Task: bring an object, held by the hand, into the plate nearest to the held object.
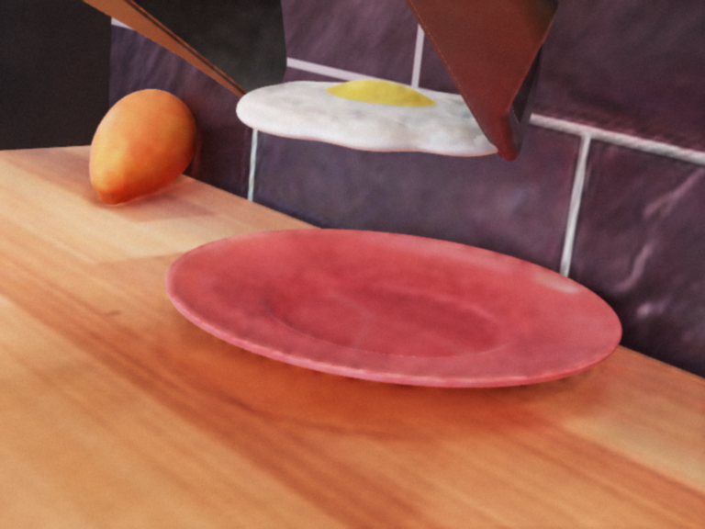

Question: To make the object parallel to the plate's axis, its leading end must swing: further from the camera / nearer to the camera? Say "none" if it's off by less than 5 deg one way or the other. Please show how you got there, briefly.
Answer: If it were straight, the object would be seen about 81° from end-on
It's seen about 79° from end-on
Its back end leans 81 - 79 = 2° nearer to the camera, so its leading end points further from the camera
Answer: none
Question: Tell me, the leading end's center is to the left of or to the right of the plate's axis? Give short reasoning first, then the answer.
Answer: Leading end at (379,128), plate at (396,293)
Gap along the axis ≈ 34.1 mm
Pushed straight in, it lands at (362,283)
Its miss has a component of 34.7 px to the left
Scale that way ≈ 4.64 px/mm
Offset = 34.7 / 4.64 = 7.5 mm
Answer: left
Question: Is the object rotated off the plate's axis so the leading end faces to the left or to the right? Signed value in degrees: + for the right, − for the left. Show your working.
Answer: Leading end at (379,128)
10 mm back along its center line: (384,80)
If it were straight, that would be at (384,80)
The difference has a component of 0.1 px to the left
At about 4.86 px/mm, that's 0.1 / 4.86 = 0.0 mm
Its back end leans asin(0.0 / 10) = 0° that way
Answer: 0
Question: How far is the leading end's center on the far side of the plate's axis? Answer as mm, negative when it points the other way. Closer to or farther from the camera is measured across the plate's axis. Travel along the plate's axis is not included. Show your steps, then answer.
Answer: Leading end at (379,128), plate at (396,293)
Gap along the axis ≈ 34.1 mm
Pushed straight in, it lands at (362,283)
Its miss has a component of 5.3 px further from the camera
Scale that way ≈ 1.41 px/mm
Offset = 5.3 / 1.41 = 3.8 mm
Answer: 3.8
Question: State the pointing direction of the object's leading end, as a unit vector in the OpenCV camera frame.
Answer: [-0.09, 0.95, 0.31]
